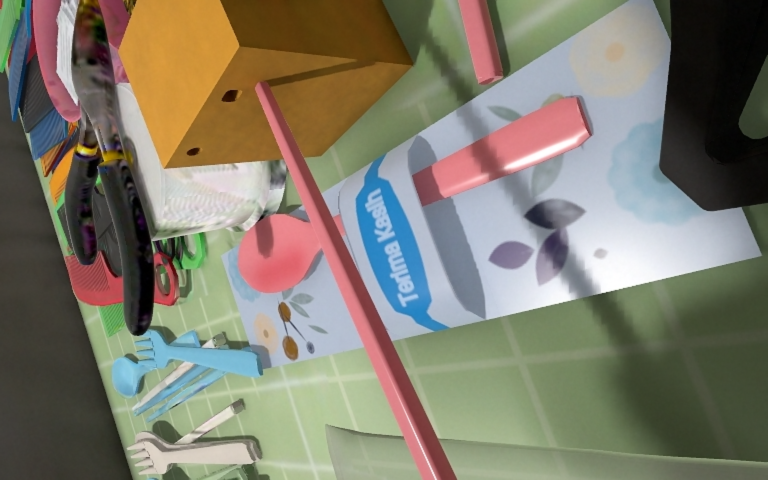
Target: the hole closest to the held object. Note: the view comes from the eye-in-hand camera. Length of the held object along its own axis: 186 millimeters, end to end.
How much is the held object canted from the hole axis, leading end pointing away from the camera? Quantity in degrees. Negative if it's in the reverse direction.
6
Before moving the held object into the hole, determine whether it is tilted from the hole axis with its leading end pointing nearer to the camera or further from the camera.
further
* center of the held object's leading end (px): (261, 85)
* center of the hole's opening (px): (231, 96)
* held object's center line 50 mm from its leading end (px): (337, 253)
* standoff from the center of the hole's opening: 0.02 cm
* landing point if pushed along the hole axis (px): (260, 85)
